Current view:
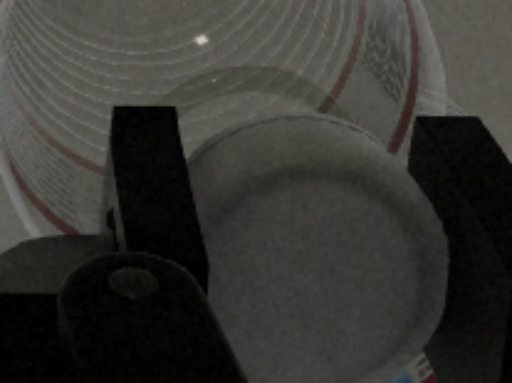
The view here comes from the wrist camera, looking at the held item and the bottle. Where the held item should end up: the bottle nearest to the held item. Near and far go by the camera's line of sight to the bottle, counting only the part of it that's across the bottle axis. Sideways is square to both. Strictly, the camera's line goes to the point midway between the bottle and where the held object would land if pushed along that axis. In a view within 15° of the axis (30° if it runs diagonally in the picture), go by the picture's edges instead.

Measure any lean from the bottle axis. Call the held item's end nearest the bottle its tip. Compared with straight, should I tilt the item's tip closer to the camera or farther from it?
Closer to the camera.
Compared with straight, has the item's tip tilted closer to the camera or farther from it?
Farther from the camera.
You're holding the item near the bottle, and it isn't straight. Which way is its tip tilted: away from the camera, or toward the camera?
away
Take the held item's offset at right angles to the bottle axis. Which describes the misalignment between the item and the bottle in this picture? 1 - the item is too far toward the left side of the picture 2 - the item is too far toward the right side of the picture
2
